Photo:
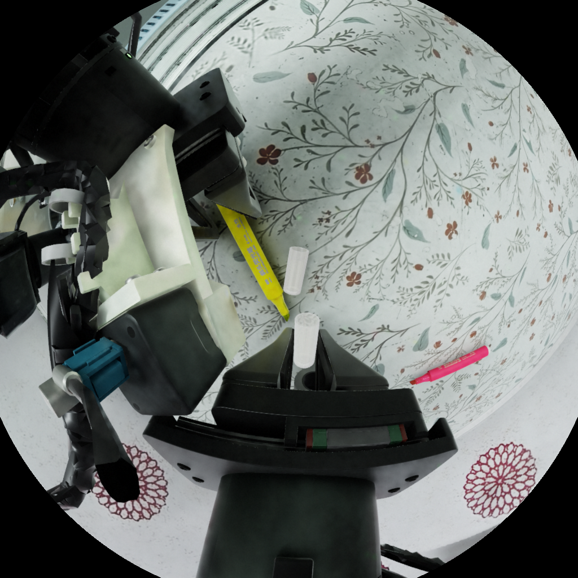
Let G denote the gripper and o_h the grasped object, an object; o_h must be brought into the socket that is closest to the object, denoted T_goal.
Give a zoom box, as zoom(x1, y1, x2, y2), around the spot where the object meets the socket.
zoom(230, 280, 360, 410)
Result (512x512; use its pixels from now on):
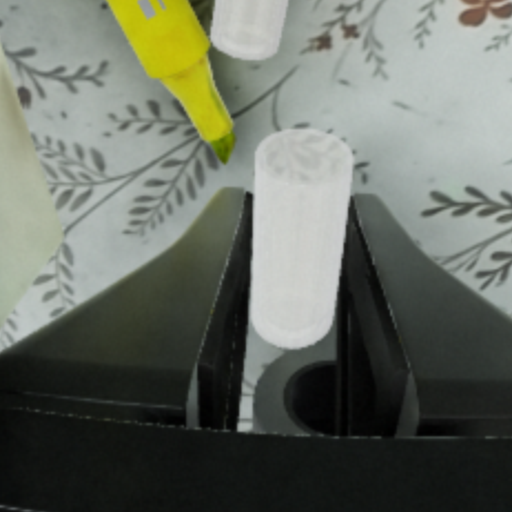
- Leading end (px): (291, 318)
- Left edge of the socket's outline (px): (289, 394)
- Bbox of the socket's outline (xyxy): [290, 365, 385, 435]
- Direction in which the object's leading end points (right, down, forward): [-0.01, 0.88, 0.47]
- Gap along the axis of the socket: 21 mm
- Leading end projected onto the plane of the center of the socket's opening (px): (285, 394)
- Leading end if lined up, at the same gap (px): (348, 323)
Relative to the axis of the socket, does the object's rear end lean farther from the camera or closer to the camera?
Closer
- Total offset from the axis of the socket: 10 mm
